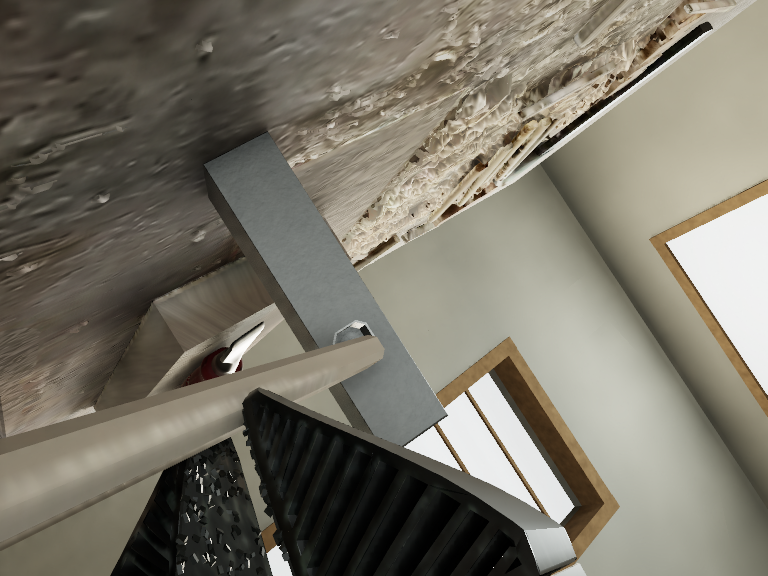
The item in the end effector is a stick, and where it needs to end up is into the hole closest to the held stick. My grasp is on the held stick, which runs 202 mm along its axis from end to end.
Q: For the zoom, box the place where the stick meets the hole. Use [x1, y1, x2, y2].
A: [320, 280, 440, 400]
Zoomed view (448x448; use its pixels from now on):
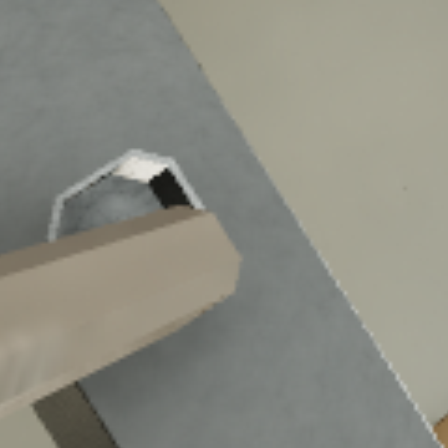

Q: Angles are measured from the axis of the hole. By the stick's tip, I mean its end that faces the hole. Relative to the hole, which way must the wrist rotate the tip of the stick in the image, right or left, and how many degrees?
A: Left, 23 degrees

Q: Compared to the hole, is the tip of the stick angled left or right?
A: Right.

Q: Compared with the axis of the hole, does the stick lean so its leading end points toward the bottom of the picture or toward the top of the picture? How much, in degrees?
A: 10° up

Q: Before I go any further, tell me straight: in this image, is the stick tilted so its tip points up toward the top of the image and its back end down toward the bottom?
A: Yes

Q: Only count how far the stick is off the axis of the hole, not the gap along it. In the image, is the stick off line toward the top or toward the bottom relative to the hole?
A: Toward the bottom

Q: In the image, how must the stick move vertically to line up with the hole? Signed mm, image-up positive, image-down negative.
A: +4.8 mm

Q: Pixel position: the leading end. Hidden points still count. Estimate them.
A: (176, 268)

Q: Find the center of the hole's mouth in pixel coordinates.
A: (128, 227)

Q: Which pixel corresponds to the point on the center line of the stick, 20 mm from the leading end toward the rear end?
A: (114, 292)

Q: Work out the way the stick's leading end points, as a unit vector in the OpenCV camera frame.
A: [0.21, 0.01, 0.98]

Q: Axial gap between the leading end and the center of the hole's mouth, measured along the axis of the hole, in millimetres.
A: Hard to tell from nearly end-on: roughly 0 to 22 mm. A look from the side would help.

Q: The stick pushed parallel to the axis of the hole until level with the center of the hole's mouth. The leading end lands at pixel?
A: (147, 281)

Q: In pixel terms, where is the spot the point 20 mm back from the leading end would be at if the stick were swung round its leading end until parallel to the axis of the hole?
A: (223, 246)
